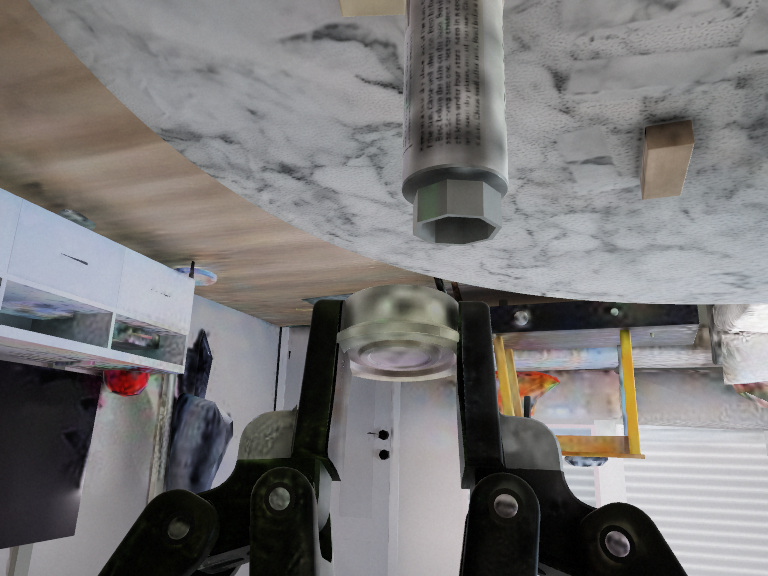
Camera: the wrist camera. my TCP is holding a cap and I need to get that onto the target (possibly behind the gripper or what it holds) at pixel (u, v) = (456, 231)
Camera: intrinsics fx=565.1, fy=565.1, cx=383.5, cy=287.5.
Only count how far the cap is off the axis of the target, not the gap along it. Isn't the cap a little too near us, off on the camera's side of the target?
Yes
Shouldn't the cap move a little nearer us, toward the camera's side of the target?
No
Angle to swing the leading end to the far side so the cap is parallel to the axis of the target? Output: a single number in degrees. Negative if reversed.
-10
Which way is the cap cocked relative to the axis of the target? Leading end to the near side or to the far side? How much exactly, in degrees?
Far side, 10 deg
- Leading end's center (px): (400, 309)
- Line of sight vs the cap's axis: 67 deg
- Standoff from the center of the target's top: 23 mm
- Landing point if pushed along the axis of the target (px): (402, 221)
